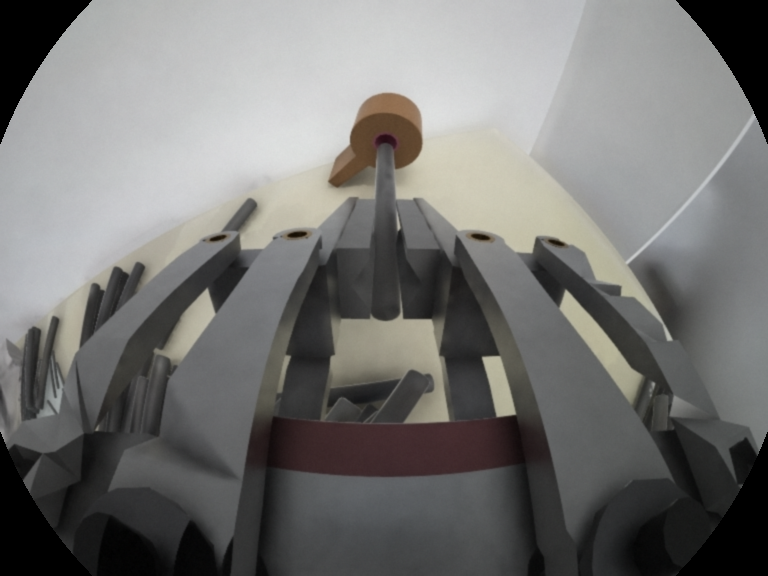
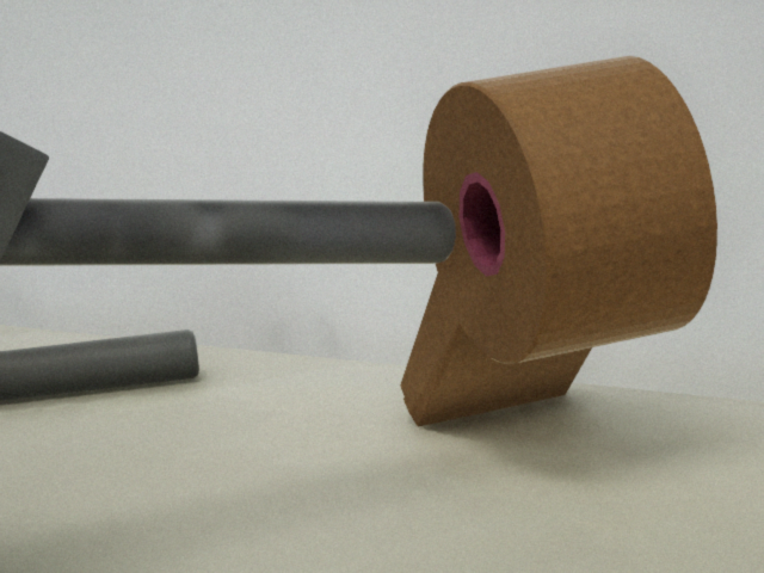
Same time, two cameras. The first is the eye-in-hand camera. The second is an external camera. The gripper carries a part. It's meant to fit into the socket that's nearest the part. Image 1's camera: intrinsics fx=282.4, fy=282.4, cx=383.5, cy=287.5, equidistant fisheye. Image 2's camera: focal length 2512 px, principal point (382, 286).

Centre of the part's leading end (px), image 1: (385, 149)
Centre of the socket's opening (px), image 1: (385, 143)
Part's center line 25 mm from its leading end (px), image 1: (385, 165)
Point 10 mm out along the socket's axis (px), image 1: (384, 151)
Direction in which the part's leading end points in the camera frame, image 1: [0.00, -0.79, 0.61]
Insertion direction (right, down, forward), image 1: [0.08, -0.89, 0.45]
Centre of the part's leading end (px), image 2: (444, 232)
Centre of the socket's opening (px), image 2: (481, 224)
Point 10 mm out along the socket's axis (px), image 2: (431, 233)
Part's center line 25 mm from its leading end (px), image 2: (319, 232)
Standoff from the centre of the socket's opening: 0.0074 m
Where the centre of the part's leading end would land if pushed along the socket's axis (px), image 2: (482, 225)
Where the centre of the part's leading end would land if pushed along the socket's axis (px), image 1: (386, 143)
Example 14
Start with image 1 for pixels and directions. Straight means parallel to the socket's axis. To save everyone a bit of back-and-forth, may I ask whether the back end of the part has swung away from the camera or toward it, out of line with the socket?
Toward
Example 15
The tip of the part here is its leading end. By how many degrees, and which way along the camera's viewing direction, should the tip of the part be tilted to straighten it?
10.9° toward the camera
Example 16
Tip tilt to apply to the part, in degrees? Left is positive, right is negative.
-3.3°
